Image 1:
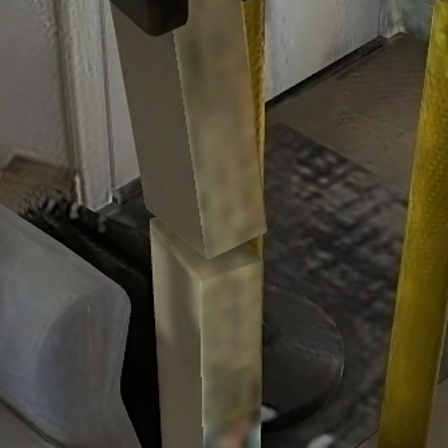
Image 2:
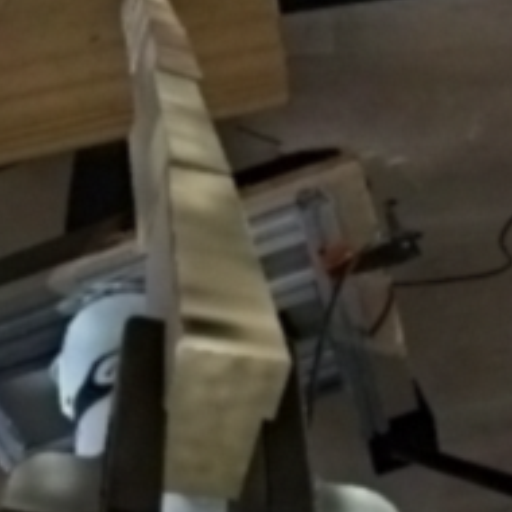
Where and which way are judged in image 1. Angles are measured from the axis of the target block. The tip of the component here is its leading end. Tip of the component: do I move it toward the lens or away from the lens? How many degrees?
Away from the lens, 2°

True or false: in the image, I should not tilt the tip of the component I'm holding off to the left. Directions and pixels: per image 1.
False

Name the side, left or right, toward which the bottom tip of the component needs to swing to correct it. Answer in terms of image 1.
left

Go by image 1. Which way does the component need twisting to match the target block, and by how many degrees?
Clockwise, 6°
